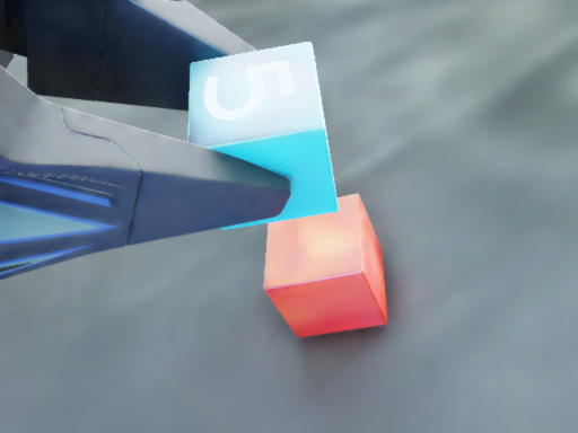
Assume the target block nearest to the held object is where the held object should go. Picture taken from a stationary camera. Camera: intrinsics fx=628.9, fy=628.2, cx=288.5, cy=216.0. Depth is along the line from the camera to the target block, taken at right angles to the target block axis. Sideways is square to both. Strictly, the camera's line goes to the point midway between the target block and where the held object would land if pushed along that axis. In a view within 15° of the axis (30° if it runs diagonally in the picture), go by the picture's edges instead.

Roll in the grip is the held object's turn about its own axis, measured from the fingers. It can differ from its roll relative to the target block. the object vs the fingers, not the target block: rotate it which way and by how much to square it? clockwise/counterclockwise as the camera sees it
clockwise, 8°
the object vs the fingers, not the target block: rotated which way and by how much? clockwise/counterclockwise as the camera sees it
counterclockwise, 8°
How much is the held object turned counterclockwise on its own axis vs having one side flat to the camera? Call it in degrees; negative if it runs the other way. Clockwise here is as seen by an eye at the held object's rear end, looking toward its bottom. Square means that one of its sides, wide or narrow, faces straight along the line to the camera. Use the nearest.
-8
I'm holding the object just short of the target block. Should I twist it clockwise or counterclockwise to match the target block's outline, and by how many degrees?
Clockwise, 5 degrees.
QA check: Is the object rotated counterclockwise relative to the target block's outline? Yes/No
Yes
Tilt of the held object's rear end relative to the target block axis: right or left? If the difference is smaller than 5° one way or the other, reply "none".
Right
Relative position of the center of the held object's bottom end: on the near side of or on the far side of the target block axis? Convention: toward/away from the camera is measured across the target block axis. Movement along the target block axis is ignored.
Near side
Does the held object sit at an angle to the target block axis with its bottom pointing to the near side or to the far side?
Far side
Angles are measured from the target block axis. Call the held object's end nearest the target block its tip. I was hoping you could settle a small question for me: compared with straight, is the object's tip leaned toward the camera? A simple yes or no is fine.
No
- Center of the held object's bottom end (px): [275, 177]
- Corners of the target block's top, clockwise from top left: [267, 210], [359, 191], [363, 272], [262, 289]
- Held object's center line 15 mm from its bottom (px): [264, 137]
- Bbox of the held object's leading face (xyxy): [219, 128, 339, 231]
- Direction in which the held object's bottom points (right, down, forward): [0.16, 0.60, 0.79]
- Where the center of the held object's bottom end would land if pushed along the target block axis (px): [311, 243]
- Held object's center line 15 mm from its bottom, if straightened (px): [254, 137]
